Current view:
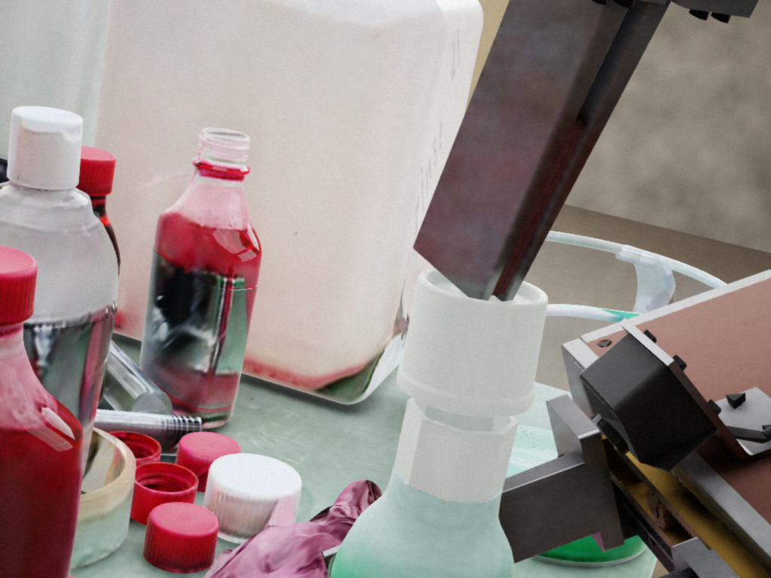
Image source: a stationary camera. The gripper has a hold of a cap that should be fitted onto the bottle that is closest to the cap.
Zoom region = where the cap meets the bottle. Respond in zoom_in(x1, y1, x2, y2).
zoom_in(350, 200, 590, 440)
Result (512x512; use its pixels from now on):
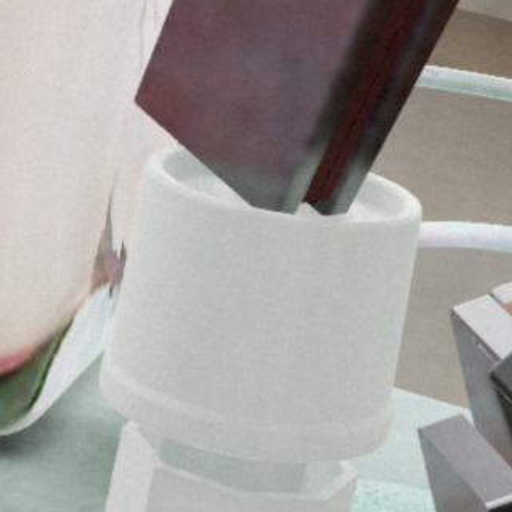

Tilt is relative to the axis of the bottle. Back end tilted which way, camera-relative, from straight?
Away from the camera.

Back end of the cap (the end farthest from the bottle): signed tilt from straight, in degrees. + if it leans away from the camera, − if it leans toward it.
3°

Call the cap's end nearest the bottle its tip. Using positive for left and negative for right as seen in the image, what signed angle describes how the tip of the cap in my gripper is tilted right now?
-2°

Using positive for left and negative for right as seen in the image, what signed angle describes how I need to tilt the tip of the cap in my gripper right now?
2°

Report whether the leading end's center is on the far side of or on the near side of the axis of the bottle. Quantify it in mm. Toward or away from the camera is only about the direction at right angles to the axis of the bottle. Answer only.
Near side, 3.9 mm

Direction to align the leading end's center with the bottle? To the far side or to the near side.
Far side

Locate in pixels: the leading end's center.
x=242, y=416

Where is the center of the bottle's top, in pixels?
x=240, y=449

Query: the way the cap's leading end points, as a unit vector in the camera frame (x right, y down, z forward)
[-0.15, 0.96, 0.25]

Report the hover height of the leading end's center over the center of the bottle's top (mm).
5.3 mm

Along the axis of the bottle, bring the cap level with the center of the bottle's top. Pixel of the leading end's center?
x=232, y=461

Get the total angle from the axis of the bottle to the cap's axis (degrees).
3 degrees

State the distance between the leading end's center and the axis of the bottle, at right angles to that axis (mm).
3.9 mm
